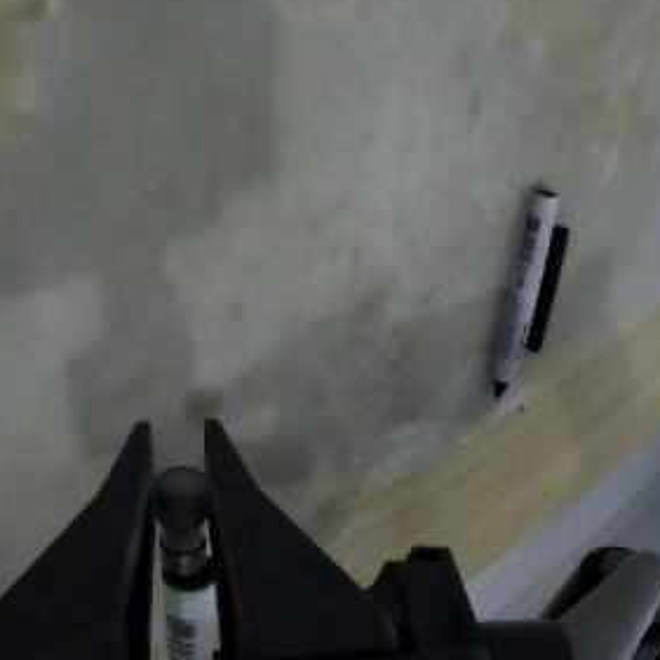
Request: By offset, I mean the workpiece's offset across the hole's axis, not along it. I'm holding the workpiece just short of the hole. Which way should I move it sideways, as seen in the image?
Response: Right.
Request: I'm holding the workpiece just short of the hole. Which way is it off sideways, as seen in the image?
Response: Left.
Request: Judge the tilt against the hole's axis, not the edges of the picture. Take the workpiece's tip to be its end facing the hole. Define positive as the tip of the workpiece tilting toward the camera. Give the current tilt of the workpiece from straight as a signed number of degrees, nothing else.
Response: 9
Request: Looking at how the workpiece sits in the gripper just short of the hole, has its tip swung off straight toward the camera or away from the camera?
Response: Its tip has swung 9° toward the camera.
